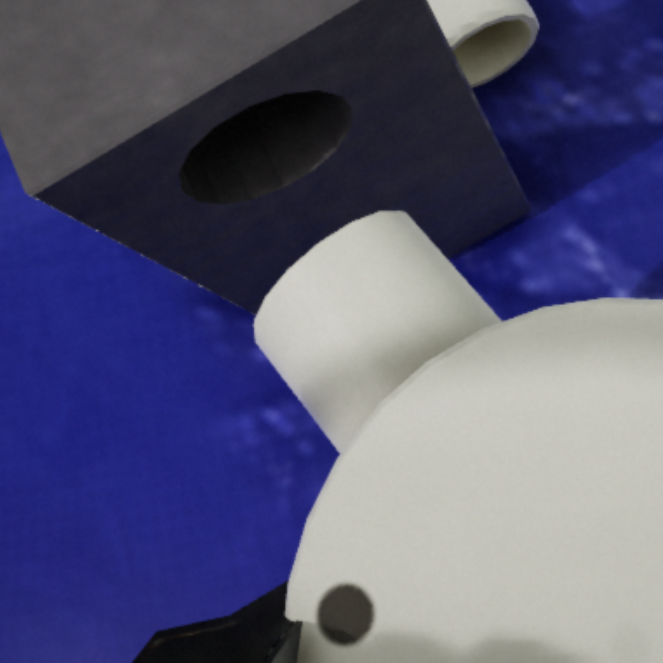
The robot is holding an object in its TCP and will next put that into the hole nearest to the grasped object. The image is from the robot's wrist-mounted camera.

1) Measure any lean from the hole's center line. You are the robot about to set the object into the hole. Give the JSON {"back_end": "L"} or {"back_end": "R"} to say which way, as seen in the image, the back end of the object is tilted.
{"back_end": "R"}

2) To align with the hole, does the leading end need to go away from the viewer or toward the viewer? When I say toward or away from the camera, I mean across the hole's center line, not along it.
Away

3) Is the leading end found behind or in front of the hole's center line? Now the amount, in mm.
In front, 6.9 mm

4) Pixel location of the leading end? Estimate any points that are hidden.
[333, 277]

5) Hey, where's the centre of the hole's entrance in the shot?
[268, 150]

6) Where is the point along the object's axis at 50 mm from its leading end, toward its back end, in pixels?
[600, 603]

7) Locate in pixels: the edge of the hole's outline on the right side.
[352, 109]

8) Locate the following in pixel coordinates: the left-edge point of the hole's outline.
[182, 191]

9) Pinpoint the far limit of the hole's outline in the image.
[286, 186]

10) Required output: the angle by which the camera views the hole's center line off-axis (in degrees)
62°

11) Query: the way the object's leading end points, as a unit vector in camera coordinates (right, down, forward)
[-0.63, -0.72, 0.31]

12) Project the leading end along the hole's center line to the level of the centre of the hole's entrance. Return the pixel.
[257, 128]

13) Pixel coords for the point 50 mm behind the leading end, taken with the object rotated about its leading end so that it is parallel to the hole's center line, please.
[525, 655]

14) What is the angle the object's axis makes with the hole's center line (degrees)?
12°
